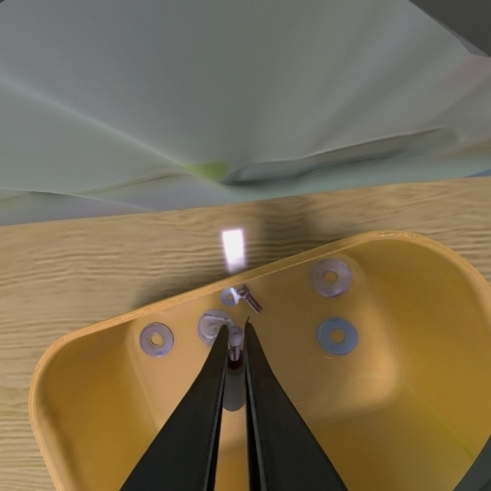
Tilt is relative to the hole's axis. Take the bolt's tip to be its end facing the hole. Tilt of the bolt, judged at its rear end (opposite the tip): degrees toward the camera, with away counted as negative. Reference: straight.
8°
